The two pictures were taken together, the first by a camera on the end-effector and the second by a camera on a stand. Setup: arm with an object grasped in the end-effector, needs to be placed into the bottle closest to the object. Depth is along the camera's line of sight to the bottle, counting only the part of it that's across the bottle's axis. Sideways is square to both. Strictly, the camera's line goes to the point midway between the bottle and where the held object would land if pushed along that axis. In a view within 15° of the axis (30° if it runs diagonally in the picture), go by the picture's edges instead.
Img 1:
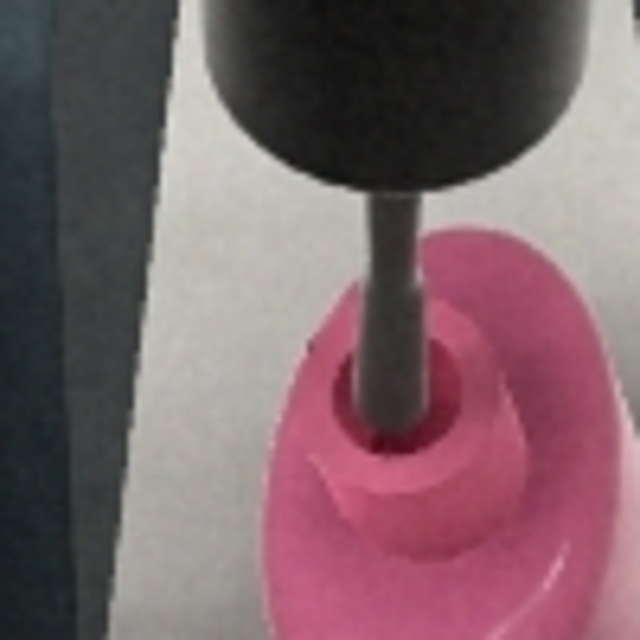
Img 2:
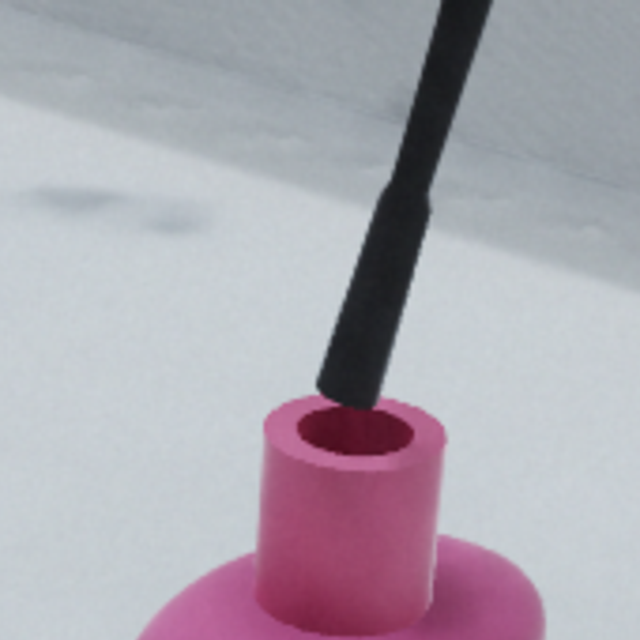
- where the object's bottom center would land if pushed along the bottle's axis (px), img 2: [343, 439]
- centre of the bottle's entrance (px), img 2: [355, 431]
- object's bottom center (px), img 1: [391, 399]
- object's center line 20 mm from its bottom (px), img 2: [447, 65]
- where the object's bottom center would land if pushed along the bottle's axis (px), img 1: [400, 419]
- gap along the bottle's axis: 3.0 mm
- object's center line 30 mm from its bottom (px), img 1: [395, 77]
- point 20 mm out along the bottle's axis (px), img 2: [381, 98]
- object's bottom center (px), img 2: [346, 393]
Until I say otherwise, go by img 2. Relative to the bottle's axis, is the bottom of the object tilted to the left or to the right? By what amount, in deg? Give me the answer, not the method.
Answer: left, 12 degrees
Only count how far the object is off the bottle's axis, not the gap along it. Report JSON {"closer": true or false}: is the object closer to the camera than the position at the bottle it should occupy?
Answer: {"closer": true}
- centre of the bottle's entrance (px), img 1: [397, 392]
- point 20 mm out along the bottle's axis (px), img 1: [326, 238]
